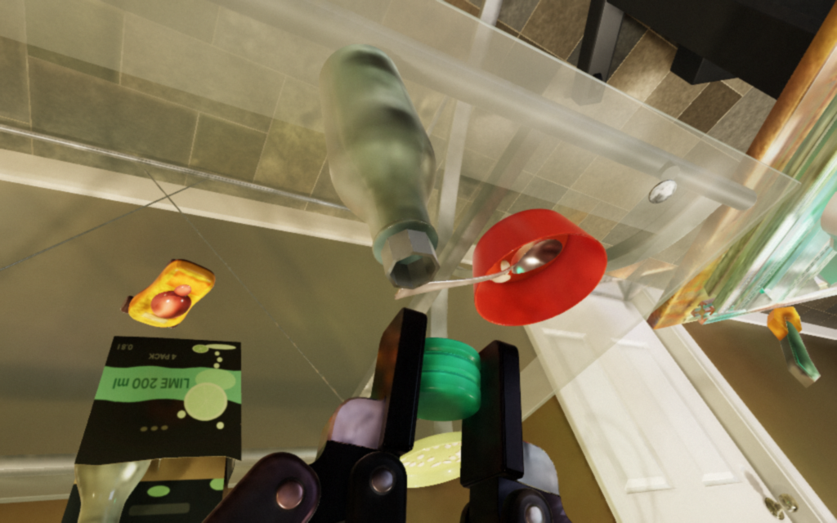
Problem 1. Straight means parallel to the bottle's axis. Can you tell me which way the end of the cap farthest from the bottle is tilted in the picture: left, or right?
Left

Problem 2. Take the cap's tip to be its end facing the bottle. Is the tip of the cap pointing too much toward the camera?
Yes

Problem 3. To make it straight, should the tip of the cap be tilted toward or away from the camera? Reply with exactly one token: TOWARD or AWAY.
AWAY
